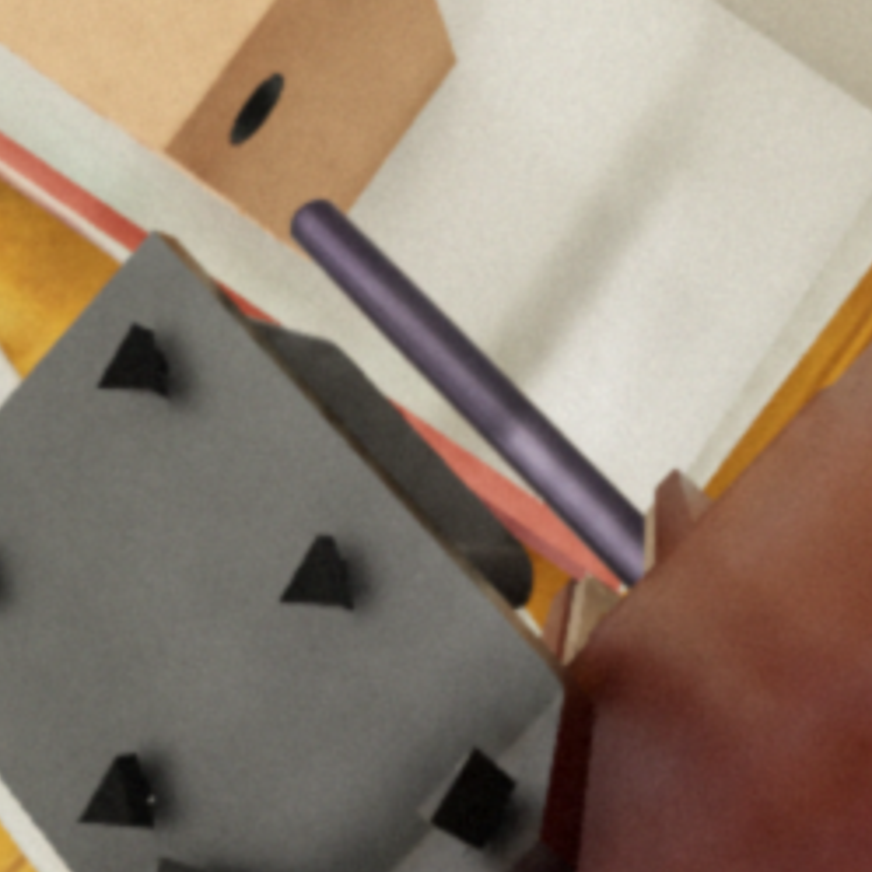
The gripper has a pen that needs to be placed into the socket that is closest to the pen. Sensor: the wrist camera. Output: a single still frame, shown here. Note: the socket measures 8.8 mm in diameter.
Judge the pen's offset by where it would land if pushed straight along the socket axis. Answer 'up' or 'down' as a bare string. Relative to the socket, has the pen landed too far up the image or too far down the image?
down

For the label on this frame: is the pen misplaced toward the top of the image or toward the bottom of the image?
Bottom

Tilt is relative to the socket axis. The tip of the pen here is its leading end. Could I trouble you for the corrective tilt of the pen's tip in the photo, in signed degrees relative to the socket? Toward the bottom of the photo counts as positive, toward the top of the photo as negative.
+10°

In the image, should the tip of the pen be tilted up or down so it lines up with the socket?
down

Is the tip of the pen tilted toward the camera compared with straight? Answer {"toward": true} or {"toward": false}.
{"toward": false}

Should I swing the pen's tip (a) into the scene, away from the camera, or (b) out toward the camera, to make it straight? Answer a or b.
b
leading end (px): (306, 214)
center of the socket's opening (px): (257, 109)
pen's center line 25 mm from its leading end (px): (445, 356)
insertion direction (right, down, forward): [-0.82, -0.57, -0.04]
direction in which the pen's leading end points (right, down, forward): [-0.70, -0.69, 0.21]

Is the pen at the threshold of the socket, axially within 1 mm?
no
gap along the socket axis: 11.9 mm
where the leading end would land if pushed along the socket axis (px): (223, 156)
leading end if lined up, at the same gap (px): (339, 167)
